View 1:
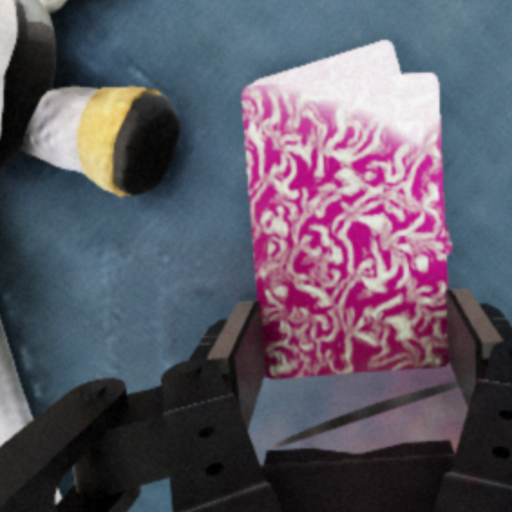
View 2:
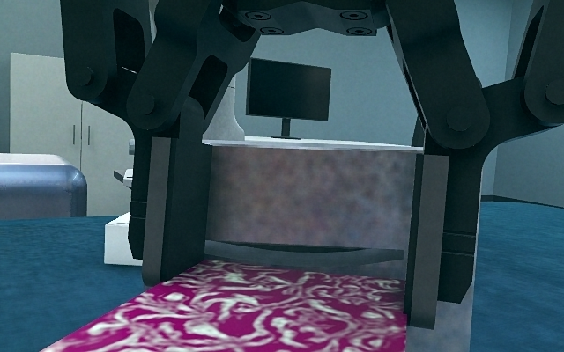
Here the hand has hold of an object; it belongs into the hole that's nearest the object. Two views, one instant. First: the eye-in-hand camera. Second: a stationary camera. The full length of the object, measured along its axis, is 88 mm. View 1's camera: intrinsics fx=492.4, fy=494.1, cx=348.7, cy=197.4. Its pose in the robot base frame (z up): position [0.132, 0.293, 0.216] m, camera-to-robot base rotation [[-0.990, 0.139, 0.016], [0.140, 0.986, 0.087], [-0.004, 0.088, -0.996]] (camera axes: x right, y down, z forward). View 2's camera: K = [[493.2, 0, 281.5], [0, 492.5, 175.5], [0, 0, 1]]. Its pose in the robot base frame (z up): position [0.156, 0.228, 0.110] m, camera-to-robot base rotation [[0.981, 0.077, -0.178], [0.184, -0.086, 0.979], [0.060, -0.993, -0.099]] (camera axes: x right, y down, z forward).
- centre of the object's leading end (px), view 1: (357, 373)
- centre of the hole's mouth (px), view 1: (371, 410)
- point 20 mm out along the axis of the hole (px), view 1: (350, 350)
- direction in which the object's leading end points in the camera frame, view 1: [0.06, 0.99, 0.08]
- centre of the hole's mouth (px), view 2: (298, 255)
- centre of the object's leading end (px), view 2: (300, 270)
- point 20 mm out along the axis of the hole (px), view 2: (301, 275)
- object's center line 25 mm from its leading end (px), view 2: (276, 300)
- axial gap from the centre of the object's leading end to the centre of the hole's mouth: 12 mm
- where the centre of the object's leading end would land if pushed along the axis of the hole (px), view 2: (299, 258)
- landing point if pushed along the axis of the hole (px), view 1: (370, 409)
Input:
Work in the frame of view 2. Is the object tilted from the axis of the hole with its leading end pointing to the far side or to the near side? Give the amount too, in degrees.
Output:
3 degrees to the far side
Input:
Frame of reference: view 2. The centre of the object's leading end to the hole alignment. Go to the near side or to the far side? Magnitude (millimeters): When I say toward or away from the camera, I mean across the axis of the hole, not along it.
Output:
1 mm to the near side
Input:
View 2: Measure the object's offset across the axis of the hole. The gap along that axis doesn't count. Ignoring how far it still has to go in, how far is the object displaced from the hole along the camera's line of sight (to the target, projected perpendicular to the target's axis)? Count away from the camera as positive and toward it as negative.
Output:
+1 mm
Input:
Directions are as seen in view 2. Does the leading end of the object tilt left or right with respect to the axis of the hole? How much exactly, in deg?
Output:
15 degrees right
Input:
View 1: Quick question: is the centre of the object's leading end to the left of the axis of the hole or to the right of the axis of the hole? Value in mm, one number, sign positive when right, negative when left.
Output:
0
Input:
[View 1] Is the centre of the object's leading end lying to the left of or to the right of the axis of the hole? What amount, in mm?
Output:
0 mm
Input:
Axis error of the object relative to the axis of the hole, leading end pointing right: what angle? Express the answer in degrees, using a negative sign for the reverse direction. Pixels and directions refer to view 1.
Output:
-15
